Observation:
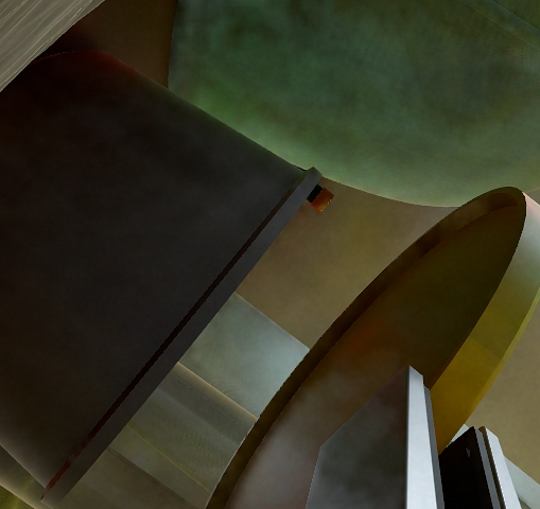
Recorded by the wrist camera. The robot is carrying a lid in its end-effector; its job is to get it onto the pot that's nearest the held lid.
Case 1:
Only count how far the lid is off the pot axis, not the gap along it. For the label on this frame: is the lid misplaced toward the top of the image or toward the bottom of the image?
Top
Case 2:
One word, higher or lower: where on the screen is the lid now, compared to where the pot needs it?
higher
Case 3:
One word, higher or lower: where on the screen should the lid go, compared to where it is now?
lower
